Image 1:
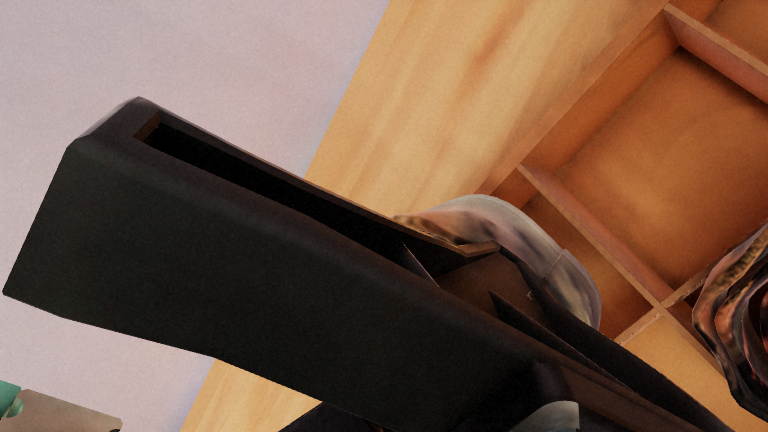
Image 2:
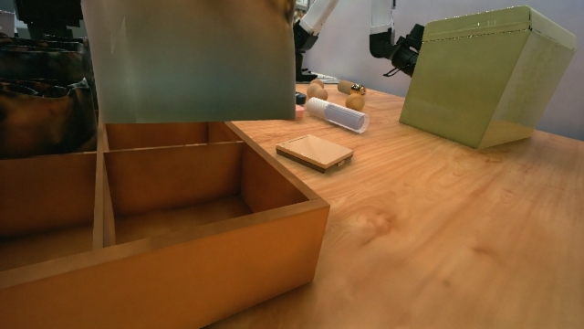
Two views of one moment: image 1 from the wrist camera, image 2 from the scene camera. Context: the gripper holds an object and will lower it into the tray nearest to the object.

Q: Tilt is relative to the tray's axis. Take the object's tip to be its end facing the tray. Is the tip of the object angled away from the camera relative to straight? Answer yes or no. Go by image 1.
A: yes

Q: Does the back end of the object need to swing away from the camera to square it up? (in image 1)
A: Yes

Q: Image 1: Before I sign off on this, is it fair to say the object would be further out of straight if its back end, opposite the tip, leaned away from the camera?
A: No

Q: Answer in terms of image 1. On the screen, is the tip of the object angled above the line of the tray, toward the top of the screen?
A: Yes

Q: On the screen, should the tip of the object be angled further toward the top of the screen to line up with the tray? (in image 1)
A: No
